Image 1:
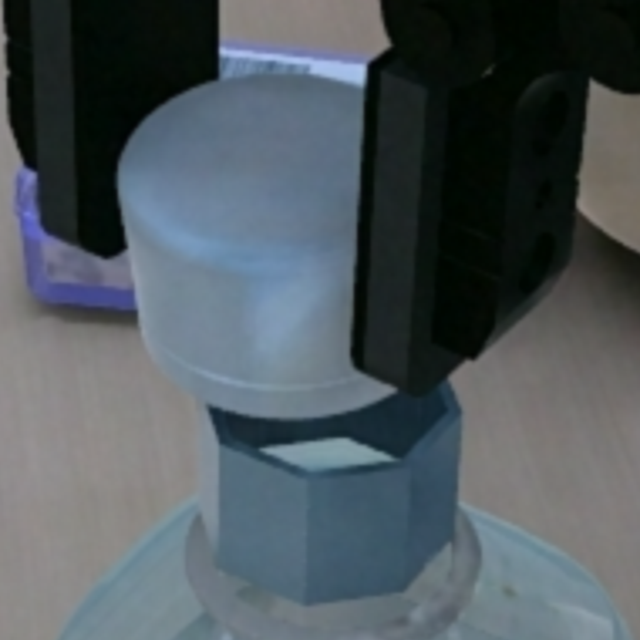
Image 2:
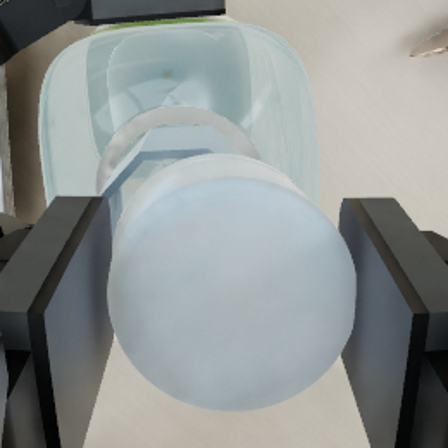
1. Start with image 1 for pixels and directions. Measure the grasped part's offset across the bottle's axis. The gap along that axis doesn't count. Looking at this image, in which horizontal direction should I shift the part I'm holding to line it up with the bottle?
To the right.

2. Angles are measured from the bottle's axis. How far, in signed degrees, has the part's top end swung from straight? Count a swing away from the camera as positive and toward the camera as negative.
-4°

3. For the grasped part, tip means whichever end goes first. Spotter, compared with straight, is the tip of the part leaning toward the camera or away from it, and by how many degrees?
Away from the camera, 4°

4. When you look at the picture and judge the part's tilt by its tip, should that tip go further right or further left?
The tip should go further left.

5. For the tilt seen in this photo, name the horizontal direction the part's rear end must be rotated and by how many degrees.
Right, 3°

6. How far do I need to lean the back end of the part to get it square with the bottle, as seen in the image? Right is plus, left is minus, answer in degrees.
3°

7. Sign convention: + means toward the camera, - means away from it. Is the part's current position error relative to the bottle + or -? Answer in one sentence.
The error is -.
